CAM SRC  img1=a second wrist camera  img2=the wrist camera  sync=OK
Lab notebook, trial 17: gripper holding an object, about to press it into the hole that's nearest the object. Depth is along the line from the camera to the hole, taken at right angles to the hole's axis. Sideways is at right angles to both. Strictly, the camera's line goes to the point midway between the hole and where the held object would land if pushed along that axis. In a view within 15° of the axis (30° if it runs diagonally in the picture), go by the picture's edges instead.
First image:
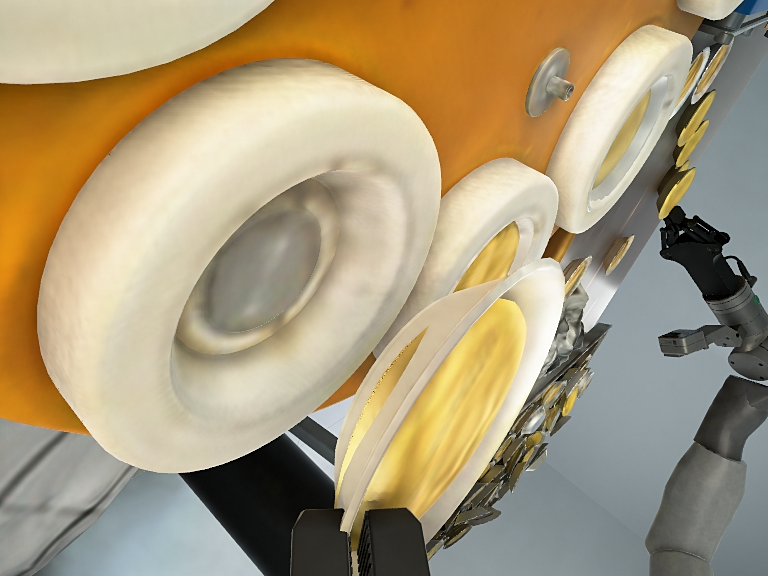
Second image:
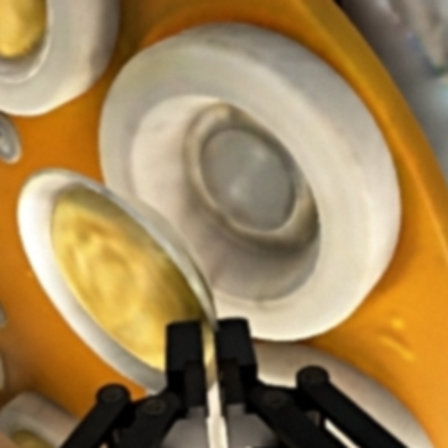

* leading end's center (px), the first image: (410, 390)
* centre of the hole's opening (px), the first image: (304, 303)
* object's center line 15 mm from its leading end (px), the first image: (469, 431)
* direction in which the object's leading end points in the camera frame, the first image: [-0.76, -0.45, 0.48]
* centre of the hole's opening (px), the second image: (220, 204)
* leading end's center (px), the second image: (147, 262)
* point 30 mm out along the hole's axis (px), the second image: (156, 251)
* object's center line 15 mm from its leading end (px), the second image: (109, 293)
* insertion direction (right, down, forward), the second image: [0.63, -0.39, 0.67]
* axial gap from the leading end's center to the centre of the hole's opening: 34.5 mm
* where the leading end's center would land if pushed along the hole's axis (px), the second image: (221, 207)
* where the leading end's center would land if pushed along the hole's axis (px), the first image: (303, 301)
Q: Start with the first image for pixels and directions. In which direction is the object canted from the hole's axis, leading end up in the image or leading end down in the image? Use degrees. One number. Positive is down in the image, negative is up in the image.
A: 5
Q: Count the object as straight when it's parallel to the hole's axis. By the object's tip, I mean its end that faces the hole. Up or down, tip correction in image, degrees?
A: Up 5°
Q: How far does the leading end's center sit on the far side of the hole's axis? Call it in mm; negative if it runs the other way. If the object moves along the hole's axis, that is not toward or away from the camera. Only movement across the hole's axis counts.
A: -0.9
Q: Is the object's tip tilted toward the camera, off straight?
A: No.
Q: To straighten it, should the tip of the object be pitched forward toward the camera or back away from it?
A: The tip should be pitched forward toward the camera.
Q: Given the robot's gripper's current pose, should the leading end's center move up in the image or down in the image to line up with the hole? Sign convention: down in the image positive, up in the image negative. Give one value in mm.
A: 0.1
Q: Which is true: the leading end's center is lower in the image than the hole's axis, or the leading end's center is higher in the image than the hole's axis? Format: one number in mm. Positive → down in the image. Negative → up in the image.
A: -0.1
